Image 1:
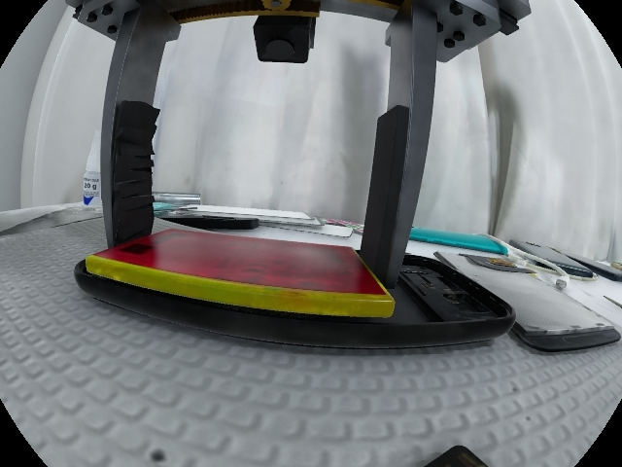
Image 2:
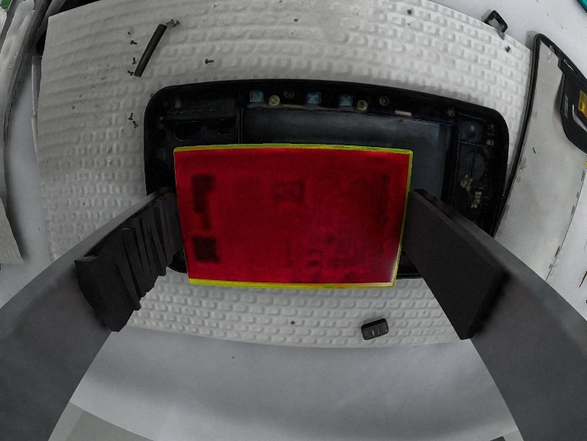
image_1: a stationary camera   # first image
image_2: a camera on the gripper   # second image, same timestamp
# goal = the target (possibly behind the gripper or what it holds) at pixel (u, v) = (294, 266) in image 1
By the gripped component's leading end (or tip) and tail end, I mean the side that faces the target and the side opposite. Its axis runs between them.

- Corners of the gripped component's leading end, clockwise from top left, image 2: (178, 147), (408, 149), (391, 282), (192, 278)
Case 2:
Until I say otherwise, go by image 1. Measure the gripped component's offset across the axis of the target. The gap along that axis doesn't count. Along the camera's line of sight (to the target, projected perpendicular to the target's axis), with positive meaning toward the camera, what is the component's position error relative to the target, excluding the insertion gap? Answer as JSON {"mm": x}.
{"mm": 8.3}
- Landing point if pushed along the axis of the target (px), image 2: (291, 218)
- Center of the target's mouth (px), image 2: (341, 188)
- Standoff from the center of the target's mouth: 0.15 cm
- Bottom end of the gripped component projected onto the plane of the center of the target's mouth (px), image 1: (238, 271)
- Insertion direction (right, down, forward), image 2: [0.01, -0.31, 0.95]
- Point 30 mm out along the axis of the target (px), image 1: (303, 175)
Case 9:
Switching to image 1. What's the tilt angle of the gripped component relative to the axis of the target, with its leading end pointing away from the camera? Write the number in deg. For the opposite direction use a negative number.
-0.2
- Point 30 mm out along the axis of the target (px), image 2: (363, 215)
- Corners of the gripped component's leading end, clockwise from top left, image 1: (85, 273), (171, 238), (351, 257), (392, 319)
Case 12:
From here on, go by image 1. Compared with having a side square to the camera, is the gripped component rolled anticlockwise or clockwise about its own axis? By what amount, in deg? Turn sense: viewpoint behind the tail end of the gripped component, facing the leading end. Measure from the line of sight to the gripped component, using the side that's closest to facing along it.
15.1° clockwise
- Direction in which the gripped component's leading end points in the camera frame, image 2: [0.01, -0.31, 0.95]
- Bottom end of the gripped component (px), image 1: (238, 266)
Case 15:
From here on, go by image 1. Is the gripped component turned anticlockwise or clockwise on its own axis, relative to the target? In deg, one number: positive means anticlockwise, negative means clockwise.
0.7
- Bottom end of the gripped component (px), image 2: (291, 219)
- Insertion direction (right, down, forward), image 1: [-0.10, 0.98, 0.17]
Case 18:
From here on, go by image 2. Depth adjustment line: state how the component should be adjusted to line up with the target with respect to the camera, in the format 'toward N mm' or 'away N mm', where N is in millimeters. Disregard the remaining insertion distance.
toward 5.4 mm
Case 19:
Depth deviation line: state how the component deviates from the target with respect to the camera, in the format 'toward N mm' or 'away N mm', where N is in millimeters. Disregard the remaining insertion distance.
away 5.4 mm
